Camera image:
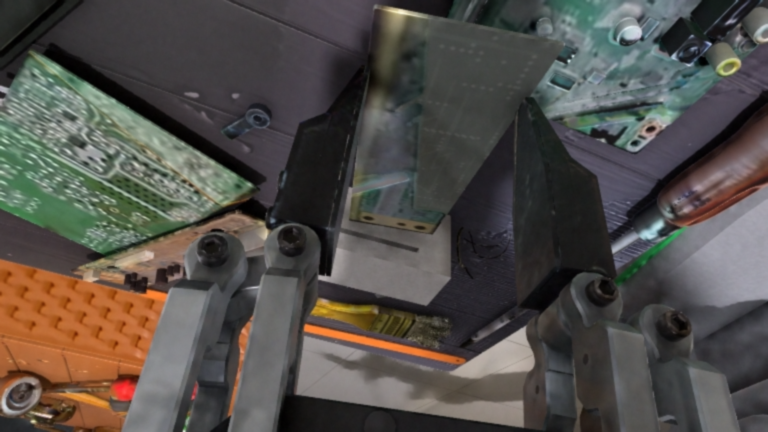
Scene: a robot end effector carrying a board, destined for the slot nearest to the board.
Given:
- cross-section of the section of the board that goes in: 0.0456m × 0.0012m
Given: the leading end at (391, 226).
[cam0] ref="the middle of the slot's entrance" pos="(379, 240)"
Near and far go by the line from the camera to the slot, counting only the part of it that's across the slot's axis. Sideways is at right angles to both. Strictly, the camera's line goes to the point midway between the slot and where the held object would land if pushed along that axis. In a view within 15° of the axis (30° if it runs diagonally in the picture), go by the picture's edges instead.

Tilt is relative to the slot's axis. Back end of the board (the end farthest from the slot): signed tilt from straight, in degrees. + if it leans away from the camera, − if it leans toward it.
-21.0°
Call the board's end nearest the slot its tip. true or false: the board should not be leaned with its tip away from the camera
true
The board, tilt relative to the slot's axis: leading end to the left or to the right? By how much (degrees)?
right, 3.0 degrees
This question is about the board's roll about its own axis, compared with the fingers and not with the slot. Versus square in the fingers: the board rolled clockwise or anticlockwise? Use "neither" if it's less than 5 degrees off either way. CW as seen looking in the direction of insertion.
neither
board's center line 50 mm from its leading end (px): (405, 191)
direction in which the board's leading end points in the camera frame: [-0.11, 0.33, 0.94]
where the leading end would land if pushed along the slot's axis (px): (382, 241)
